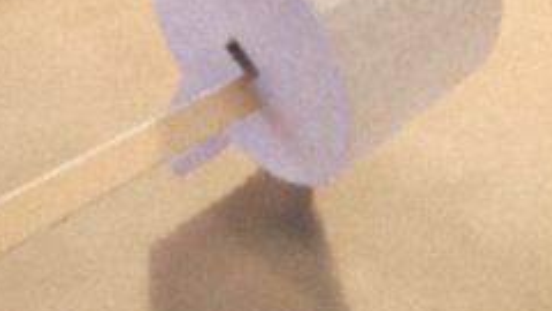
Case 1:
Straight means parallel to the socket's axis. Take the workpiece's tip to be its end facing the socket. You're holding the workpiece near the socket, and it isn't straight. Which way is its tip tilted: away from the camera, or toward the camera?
away

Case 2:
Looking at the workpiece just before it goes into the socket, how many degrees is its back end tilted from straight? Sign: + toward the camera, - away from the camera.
+7.6°

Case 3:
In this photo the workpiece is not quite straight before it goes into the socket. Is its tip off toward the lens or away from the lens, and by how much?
Away from the lens, 7.6°

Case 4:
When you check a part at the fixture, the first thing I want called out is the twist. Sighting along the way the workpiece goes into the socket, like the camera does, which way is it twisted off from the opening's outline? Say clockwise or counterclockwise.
clockwise

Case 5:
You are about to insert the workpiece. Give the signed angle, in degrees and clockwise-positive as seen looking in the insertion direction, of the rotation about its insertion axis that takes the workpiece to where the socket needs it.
-9.6°

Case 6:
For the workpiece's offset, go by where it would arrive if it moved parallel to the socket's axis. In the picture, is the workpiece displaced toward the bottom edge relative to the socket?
Yes

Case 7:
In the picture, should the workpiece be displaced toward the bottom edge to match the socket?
No

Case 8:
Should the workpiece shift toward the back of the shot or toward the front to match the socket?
Toward the front

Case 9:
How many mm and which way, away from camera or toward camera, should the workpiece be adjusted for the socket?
2.7 mm toward the camera.

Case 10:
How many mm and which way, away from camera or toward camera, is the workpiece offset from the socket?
2.7 mm away from the camera.
